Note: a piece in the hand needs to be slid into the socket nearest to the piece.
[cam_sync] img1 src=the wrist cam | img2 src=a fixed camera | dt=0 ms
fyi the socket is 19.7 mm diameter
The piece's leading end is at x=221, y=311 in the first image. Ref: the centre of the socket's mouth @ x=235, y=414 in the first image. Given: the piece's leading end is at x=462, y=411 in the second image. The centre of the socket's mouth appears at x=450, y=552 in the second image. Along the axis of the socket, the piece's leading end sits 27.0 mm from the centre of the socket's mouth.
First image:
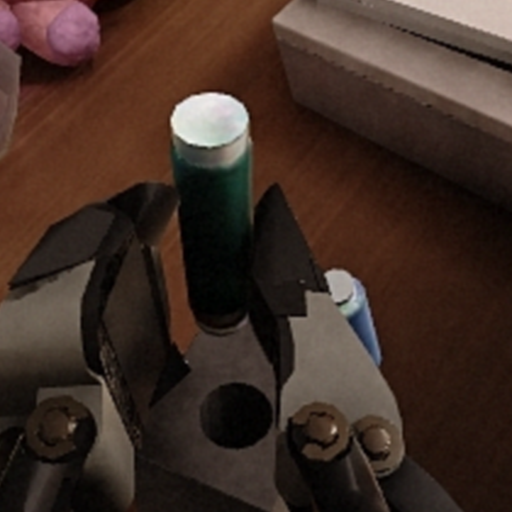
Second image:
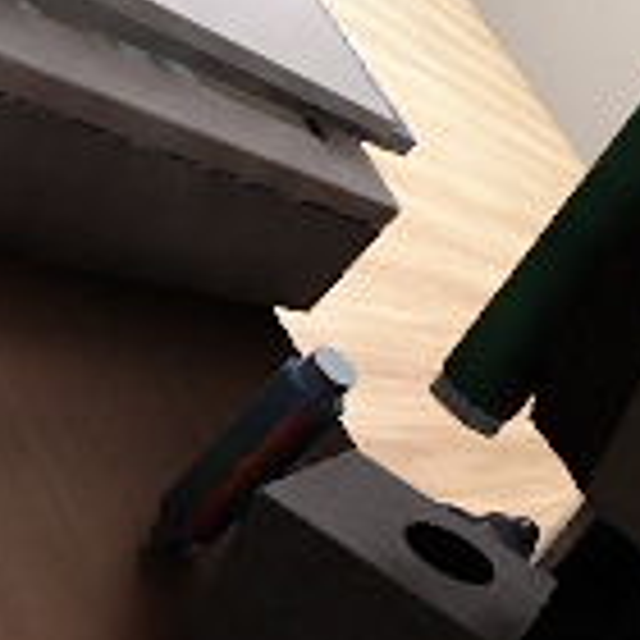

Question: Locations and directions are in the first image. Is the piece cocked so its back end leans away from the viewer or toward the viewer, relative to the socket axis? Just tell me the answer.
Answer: toward
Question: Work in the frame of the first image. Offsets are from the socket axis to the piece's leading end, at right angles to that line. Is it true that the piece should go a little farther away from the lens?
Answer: No
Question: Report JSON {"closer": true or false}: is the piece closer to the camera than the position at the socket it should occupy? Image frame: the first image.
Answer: {"closer": false}
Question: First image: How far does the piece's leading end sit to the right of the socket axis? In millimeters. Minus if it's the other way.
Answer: -3
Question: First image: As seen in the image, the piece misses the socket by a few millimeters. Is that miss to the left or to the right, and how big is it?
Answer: To the left, 3 mm
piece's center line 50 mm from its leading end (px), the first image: x=213, y=180
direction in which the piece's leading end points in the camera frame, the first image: [0.00, 0.68, 0.74]
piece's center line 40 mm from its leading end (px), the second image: x=611, y=220
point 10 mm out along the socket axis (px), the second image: x=475, y=510
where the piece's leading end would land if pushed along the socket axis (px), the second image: x=391, y=535
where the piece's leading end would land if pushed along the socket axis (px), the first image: x=224, y=374
